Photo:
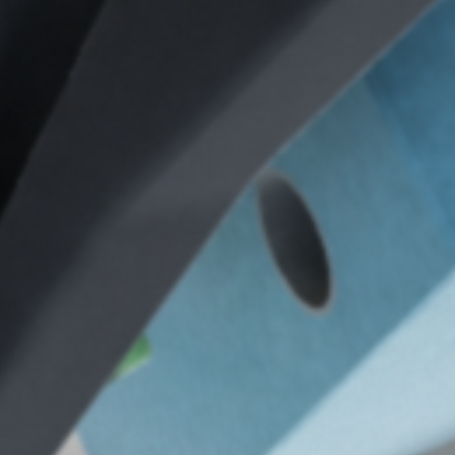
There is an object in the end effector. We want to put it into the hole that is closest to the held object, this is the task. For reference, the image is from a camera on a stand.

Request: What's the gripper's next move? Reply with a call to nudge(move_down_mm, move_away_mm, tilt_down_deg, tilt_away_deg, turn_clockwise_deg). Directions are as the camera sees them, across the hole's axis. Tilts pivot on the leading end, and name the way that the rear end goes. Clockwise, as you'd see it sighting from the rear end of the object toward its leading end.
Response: nudge(0.6, 0.1, -9, -14, 0)
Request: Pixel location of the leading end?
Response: [135, 298]
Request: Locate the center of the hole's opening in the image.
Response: [294, 242]
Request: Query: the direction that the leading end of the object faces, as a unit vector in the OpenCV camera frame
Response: [0.85, -0.52, 0.01]
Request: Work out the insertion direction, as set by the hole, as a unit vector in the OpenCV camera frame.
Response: [0.88, -0.40, 0.27]
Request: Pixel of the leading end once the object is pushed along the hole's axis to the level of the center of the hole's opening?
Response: [291, 234]
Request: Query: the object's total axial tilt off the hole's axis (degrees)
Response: 16.5
